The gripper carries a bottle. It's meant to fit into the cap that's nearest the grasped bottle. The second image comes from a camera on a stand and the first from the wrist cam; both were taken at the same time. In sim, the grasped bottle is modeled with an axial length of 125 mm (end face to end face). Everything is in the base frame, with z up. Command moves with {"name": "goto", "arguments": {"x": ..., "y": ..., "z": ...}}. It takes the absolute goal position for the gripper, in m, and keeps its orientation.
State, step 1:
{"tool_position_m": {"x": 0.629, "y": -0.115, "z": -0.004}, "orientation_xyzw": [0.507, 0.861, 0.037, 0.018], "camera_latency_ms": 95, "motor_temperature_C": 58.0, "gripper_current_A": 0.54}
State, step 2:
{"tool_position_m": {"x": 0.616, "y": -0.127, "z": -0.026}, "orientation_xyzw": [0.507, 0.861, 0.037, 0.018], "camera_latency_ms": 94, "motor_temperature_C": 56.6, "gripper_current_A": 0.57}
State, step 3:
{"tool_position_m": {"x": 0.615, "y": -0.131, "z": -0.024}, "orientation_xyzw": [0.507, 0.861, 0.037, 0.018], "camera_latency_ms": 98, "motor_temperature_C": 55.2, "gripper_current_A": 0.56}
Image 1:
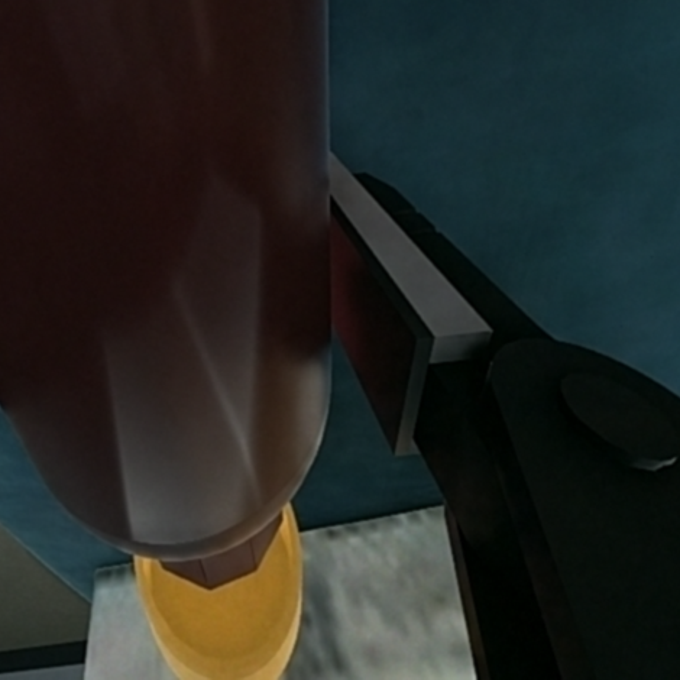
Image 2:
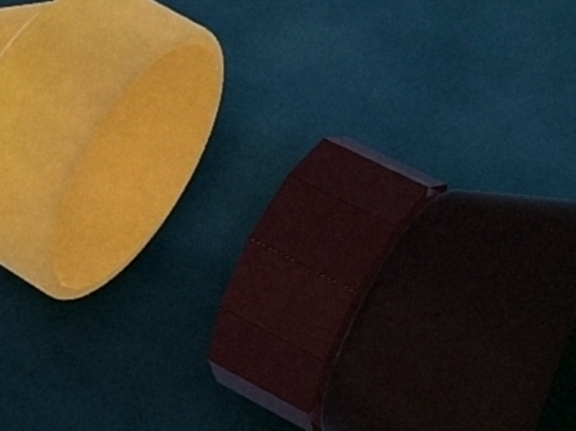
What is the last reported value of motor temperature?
55.2 C

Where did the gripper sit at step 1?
{"x": 0.629, "y": -0.115, "z": -0.004}

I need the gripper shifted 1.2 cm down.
{"name": "goto", "arguments": {"x": 0.615, "y": -0.131, "z": -0.036}}
